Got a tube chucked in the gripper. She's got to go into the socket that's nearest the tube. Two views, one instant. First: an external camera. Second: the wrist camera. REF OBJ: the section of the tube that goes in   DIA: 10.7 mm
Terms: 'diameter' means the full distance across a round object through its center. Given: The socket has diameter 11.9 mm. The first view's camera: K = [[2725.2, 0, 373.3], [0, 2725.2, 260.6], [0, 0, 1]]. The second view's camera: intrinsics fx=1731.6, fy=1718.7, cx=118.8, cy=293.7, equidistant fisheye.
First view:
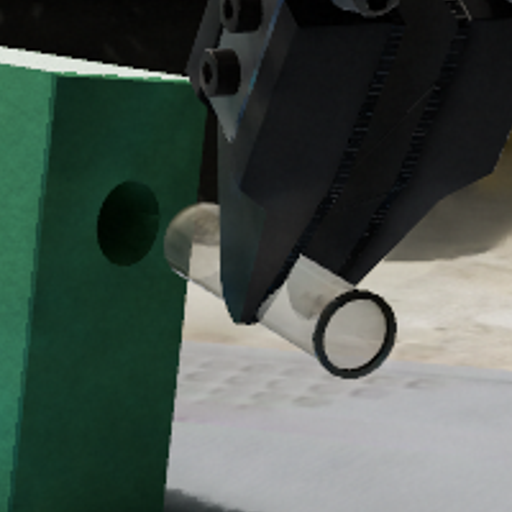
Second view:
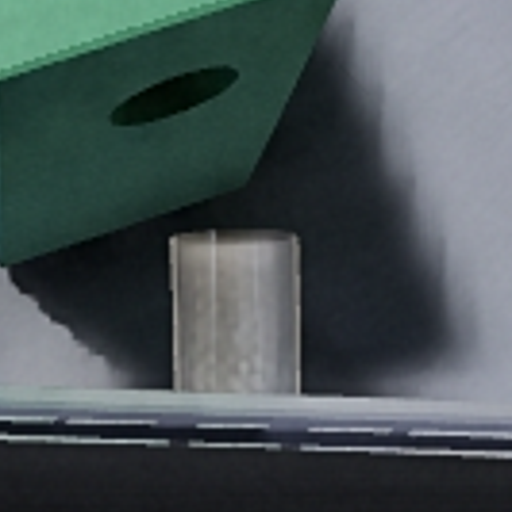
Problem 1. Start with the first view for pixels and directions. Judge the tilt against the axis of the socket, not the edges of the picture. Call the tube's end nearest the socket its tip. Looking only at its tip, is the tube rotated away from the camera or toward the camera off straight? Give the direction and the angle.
Away from the camera, 17.4°

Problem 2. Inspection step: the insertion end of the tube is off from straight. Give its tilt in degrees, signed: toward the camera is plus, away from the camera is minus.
-17.4°

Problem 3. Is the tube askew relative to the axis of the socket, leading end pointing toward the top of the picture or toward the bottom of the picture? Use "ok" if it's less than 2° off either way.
up
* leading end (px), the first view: (200, 240)
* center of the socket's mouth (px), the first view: (128, 223)
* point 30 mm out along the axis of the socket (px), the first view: (286, 257)
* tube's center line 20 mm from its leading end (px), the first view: (266, 281)
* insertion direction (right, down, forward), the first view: [-0.75, -0.16, 0.64]
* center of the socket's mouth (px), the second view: (174, 96)
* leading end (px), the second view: (234, 237)
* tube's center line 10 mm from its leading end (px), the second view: (237, 353)
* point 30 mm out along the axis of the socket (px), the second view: (298, 419)
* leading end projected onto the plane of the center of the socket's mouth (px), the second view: (179, 96)
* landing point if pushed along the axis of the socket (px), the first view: (131, 225)
